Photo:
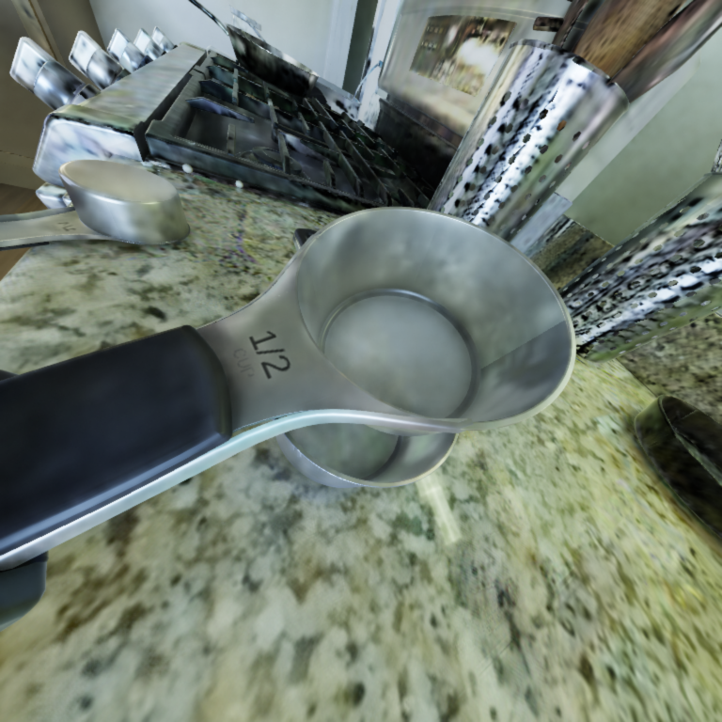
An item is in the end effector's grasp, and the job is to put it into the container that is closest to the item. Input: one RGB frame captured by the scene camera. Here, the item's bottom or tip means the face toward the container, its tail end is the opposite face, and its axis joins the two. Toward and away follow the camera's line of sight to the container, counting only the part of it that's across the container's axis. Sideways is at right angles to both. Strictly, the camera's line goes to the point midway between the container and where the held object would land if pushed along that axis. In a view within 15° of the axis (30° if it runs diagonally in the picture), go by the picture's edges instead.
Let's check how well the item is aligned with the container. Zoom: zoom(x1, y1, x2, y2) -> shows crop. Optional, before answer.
zoom(150, 170, 540, 560)
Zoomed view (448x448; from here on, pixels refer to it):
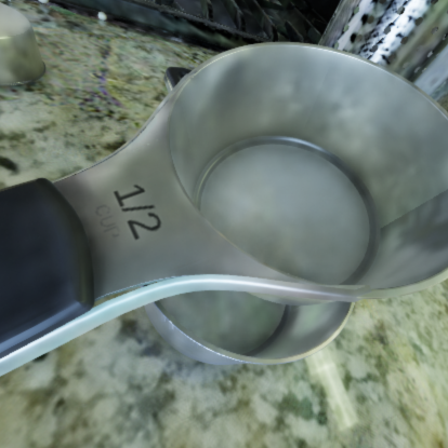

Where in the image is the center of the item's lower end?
(286, 208)

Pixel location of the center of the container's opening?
(257, 229)

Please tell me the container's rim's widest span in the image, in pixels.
237 px

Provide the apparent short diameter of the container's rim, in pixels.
185 px

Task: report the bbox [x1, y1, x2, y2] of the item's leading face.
[193, 141, 375, 304]

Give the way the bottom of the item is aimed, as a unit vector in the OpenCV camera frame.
[-0.11, 0.46, 0.88]

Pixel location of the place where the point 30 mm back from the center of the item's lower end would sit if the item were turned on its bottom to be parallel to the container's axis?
(341, 138)

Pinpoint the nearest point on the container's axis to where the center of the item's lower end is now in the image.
(271, 210)

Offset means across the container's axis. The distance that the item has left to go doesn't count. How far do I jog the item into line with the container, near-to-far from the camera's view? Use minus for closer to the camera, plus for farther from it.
-5 mm

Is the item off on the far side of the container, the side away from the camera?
Yes

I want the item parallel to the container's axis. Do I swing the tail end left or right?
right

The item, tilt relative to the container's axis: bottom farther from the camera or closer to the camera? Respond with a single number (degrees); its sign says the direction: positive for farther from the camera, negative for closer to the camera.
+15

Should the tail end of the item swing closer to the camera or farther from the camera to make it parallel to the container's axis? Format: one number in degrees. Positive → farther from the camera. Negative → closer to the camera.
+15
